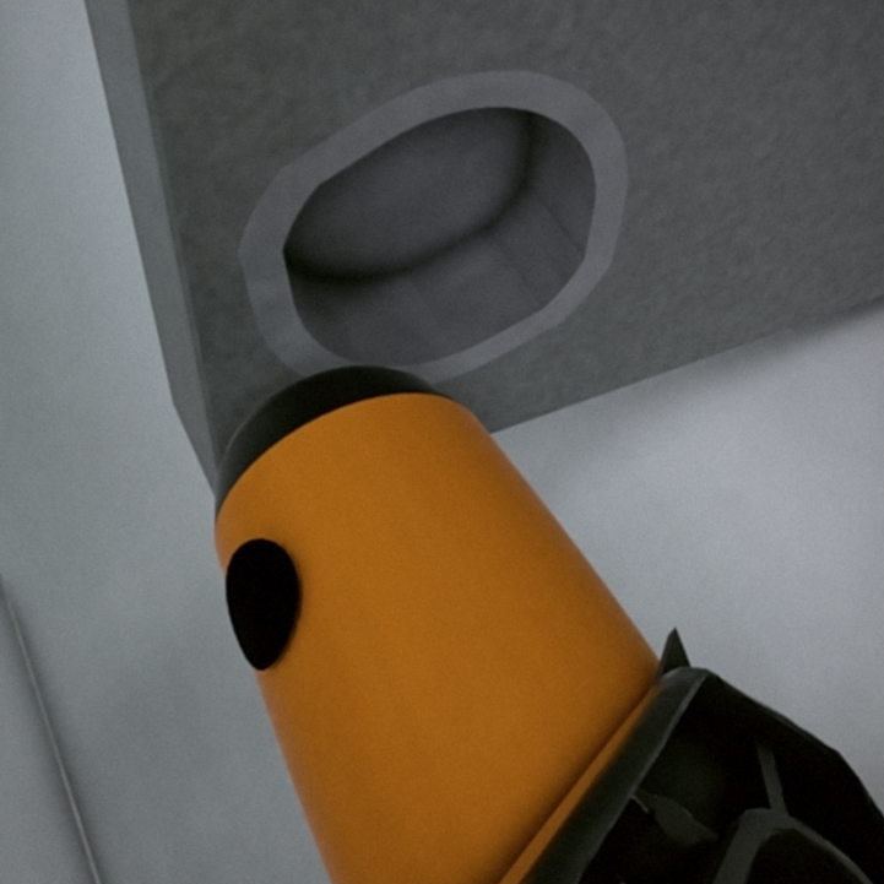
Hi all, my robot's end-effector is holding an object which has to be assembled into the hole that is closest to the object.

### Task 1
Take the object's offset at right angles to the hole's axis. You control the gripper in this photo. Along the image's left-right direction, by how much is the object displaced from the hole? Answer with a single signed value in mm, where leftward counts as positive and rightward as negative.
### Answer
+17.1 mm

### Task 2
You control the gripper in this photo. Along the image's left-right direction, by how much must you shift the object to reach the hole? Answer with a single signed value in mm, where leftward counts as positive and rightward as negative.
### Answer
-17.1 mm
